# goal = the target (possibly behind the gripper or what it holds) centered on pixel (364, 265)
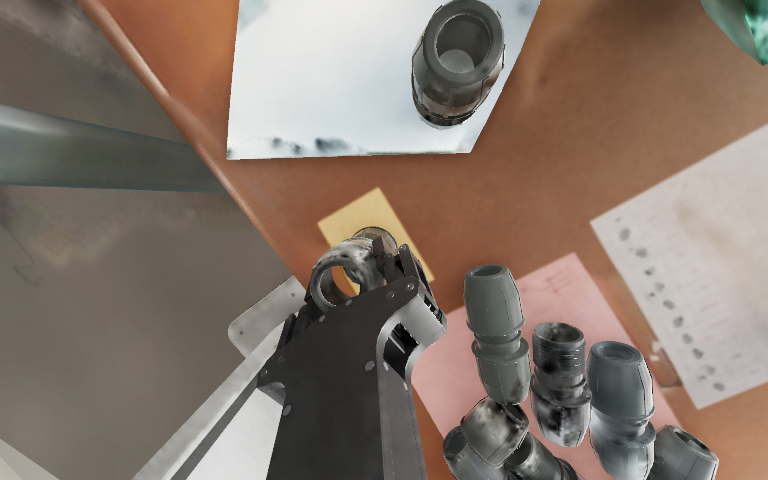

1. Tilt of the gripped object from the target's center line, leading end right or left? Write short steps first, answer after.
Leading end at (359, 270)
30 mm back along its center line: (347, 280)
If it were straight, that would be at (349, 285)
The difference has a component of 2.4 px left
At about 1.65 px/mm, that's 2.4 / 1.65 = 1.5 mm
Its rear end leans asin(1.5 / 30) = 3° that way, so its leading end points right
Answer: right
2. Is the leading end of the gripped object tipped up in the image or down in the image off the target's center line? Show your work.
Leading end at (359, 270)
30 mm back along its center line: (347, 280)
If it were straight, that would be at (349, 285)
The difference has a component of 5.2 px up in the image
At about 1.6 px/mm, that's 5.2 / 1.6 = 3.2 mm
Its rear end leans asin(3.2 / 30) = 6° that way, so its leading end points down in the image
Answer: down
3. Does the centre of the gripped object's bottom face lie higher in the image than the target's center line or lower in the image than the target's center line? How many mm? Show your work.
Leading end at (359, 270), target at (364, 265)
Gap along the axis ≈ 23.7 mm
Pushed straight on, it lands at (365, 261)
Its miss has a component of 4.2 px up in the image
Scale that way ≈ 1.25 px/mm
Offset = 4.2 / 1.25 = 3.4 mm
Answer: 3.4 mm higher
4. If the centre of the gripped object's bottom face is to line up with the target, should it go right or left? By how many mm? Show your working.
Leading end at (359, 270), target at (364, 265)
Gap along the axis ≈ 23.7 mm
Pushed straight on, it lands at (365, 261)
Its miss has a component of 1.0 px right
Scale that way ≈ 1.28 px/mm
Offset = 1.0 / 1.28 = 0.8 mm
Answer: 0.8 mm left
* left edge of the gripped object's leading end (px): (327, 269)
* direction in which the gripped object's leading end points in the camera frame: [0.16, -0.10, 0.98]
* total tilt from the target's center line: 7°
